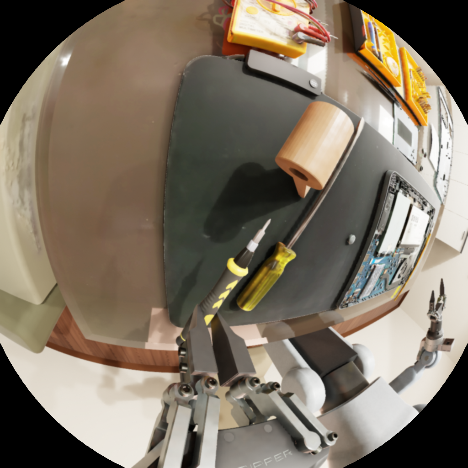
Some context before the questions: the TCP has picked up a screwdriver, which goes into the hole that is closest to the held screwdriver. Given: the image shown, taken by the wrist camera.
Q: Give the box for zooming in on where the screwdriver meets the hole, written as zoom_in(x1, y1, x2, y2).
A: zoom_in(220, 100, 370, 250)
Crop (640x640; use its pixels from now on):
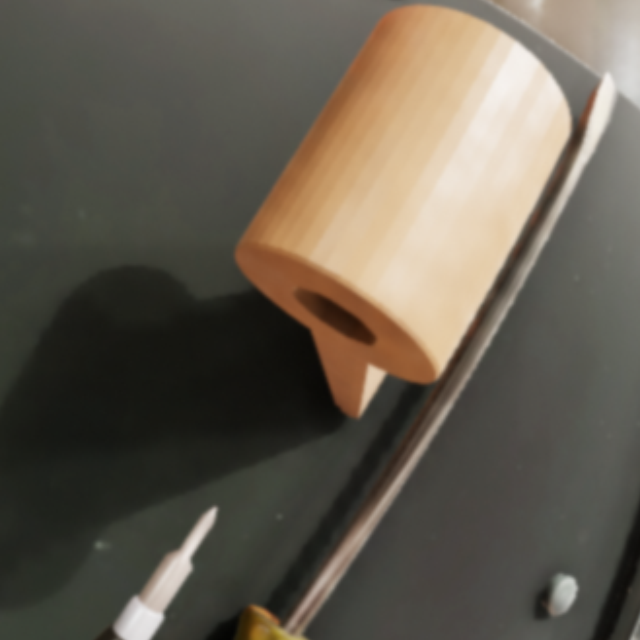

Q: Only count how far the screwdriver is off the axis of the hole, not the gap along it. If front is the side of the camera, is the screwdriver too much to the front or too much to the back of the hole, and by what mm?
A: Too much to the front, 2 mm.

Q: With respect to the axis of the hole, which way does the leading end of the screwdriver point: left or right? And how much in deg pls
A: Right, 1°
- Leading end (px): [215, 507]
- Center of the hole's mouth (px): [334, 316]
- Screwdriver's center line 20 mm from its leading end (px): [136, 625]
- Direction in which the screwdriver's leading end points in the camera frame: [0.52, -0.81, -0.26]
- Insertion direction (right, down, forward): [0.52, -0.82, -0.24]
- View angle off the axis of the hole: 76°
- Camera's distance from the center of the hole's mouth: 10.8 cm
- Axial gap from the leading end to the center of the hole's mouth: 31 mm
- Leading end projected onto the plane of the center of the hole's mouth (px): [336, 314]
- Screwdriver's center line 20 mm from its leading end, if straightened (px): [136, 627]
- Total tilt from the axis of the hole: 2°
